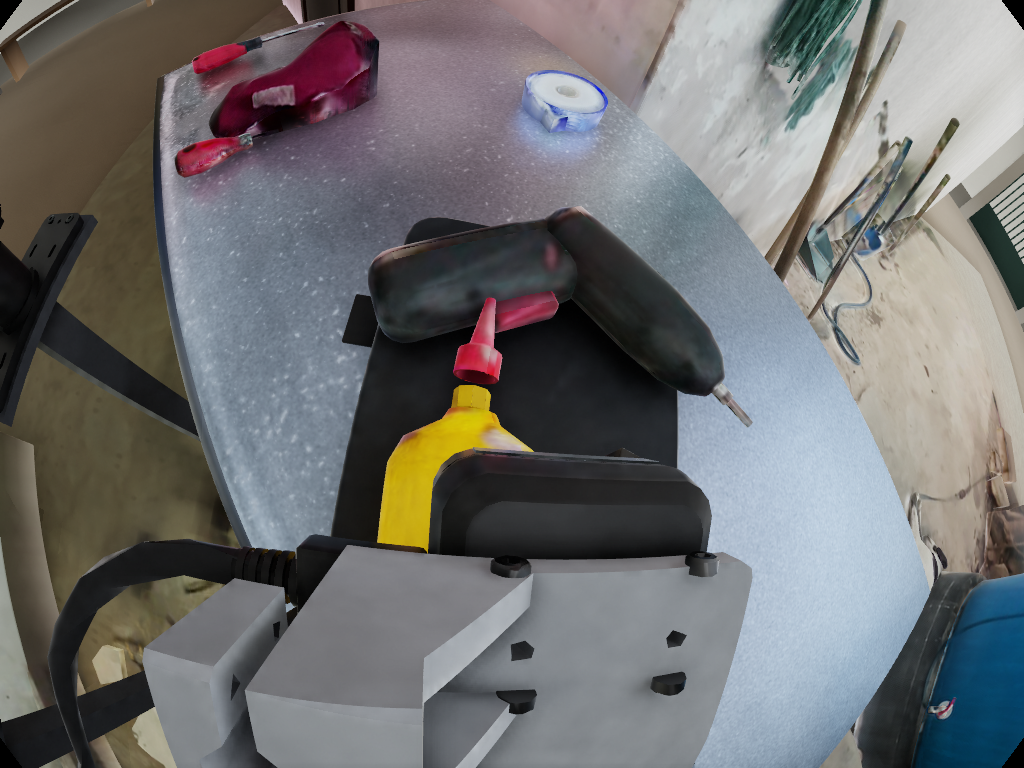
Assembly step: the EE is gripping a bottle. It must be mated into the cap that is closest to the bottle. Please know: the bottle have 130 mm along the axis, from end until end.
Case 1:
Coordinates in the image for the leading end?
[472, 392]
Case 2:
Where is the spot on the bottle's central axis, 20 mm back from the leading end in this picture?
[466, 438]
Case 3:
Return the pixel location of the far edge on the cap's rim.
[474, 381]
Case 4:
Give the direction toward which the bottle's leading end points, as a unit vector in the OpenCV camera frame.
[0.08, -0.91, 0.40]
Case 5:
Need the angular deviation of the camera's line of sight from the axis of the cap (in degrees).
73°
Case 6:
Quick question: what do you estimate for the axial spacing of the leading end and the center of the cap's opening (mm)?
8.5 mm
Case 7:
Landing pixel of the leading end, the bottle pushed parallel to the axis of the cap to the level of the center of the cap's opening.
[476, 372]
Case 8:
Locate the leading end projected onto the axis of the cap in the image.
[471, 395]
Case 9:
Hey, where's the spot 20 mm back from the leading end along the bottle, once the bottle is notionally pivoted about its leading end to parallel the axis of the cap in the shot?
[462, 439]
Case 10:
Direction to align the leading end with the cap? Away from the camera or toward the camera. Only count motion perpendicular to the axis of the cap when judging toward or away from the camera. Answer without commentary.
away
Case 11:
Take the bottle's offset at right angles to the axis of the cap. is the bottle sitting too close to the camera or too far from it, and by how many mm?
too close to the camera, 5.6 mm
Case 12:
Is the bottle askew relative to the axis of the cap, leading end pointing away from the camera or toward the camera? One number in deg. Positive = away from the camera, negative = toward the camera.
+7
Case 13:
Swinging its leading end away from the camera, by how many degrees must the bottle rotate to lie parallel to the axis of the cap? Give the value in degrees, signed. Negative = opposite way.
-7
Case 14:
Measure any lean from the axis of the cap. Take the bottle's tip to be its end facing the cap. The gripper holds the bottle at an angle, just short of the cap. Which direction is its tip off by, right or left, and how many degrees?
Left, 4 degrees
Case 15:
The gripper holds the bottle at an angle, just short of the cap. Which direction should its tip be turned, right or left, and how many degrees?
Right, 4 degrees
